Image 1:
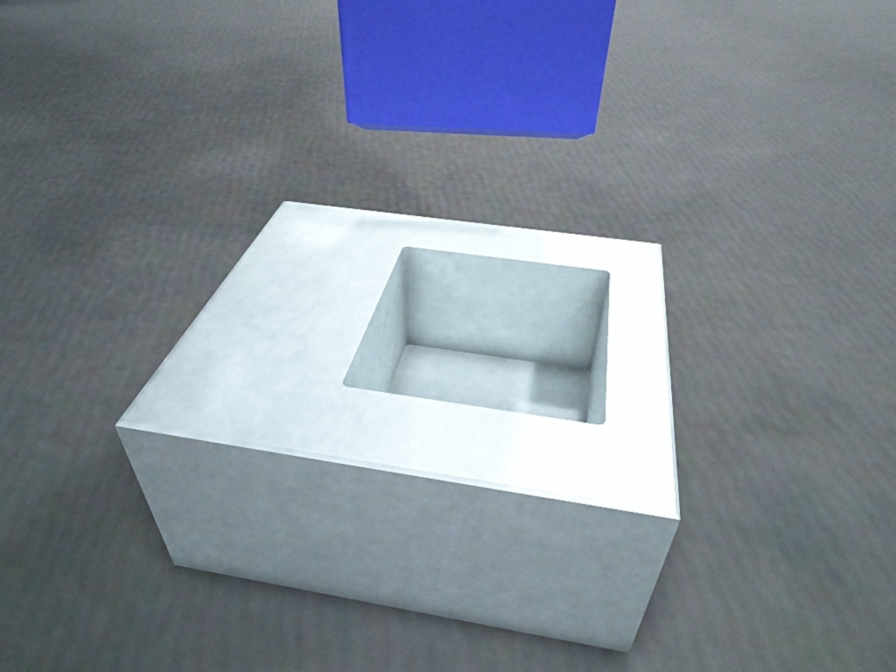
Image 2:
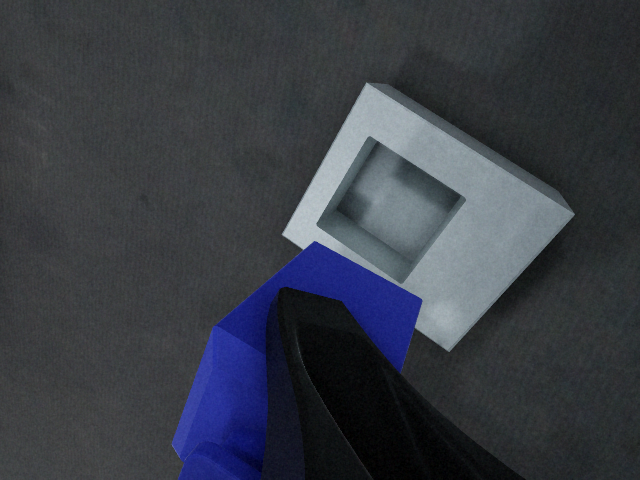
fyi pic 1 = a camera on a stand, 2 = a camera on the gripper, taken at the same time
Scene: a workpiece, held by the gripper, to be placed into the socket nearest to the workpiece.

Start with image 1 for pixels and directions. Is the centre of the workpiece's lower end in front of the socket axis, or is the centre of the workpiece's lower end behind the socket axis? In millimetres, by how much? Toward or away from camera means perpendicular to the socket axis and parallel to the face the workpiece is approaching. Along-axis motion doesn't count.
Behind, 33.2 mm
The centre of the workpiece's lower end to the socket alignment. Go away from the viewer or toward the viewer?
Toward
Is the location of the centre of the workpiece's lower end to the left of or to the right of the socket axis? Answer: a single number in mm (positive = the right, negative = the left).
-5.6
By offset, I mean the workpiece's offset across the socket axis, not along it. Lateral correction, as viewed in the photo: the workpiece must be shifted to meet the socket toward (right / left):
Right
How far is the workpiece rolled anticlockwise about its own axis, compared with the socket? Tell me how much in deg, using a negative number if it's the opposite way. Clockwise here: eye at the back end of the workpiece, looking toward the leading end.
+7
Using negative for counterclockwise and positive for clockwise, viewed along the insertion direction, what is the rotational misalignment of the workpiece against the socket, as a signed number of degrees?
-7°
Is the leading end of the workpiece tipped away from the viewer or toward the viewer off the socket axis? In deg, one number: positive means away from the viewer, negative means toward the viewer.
0
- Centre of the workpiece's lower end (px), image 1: (474, 91)
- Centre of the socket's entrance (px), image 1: (489, 322)
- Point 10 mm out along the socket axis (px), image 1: (492, 282)
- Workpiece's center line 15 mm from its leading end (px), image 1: (477, 15)
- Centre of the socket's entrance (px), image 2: (386, 213)
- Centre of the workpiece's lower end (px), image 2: (344, 314)
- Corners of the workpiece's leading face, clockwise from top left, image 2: (316, 240), (422, 297), (371, 383), (277, 327)
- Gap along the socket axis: 35.0 mm
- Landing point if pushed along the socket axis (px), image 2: (366, 279)
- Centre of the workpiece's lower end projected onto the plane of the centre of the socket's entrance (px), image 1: (468, 234)
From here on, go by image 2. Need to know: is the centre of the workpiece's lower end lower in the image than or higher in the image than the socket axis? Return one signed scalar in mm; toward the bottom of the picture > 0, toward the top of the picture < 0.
+32.8
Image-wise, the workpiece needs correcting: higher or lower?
Higher
